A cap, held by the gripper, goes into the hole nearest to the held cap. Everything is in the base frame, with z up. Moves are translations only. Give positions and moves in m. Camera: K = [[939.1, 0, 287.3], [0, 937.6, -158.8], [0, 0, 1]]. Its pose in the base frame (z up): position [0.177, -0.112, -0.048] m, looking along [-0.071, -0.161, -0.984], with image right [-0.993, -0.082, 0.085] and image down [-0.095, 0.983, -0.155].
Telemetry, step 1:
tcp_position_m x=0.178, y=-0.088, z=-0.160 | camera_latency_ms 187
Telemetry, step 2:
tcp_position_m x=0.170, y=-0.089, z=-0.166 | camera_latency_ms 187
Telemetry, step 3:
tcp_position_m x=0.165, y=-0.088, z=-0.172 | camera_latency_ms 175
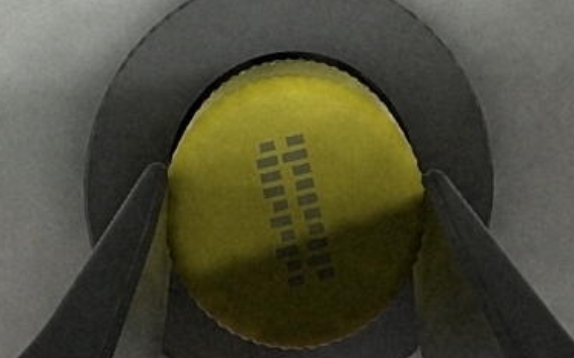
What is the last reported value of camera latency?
175 ms

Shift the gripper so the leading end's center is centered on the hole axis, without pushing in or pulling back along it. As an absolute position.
x=0.165, y=-0.087, z=-0.172
